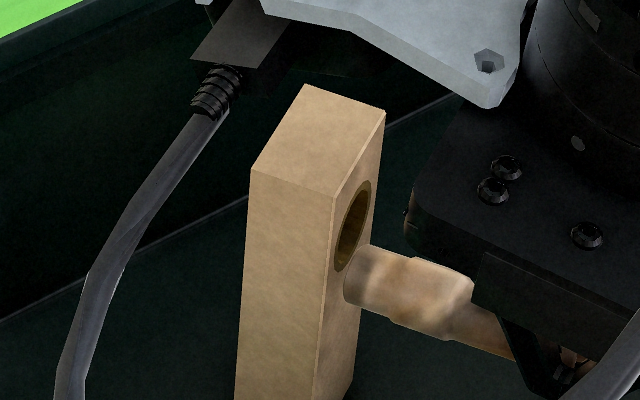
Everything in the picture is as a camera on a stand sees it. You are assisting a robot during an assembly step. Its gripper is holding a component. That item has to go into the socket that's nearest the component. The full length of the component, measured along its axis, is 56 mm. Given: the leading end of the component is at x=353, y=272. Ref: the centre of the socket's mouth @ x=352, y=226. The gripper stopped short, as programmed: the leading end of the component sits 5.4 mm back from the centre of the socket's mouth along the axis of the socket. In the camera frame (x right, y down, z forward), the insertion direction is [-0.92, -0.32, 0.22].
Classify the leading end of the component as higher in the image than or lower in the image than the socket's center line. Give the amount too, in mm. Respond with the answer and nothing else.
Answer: lower, 9.8 mm
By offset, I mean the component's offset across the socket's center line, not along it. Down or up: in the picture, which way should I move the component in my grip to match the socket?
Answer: up
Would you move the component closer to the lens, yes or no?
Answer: No
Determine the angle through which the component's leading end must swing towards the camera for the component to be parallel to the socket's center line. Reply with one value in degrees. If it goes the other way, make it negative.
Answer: +1.0
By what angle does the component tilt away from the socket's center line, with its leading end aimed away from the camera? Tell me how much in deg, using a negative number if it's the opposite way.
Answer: +1.0
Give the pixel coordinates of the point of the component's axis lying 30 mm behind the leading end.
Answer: x=476, y=315
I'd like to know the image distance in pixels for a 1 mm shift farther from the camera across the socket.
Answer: 0.9
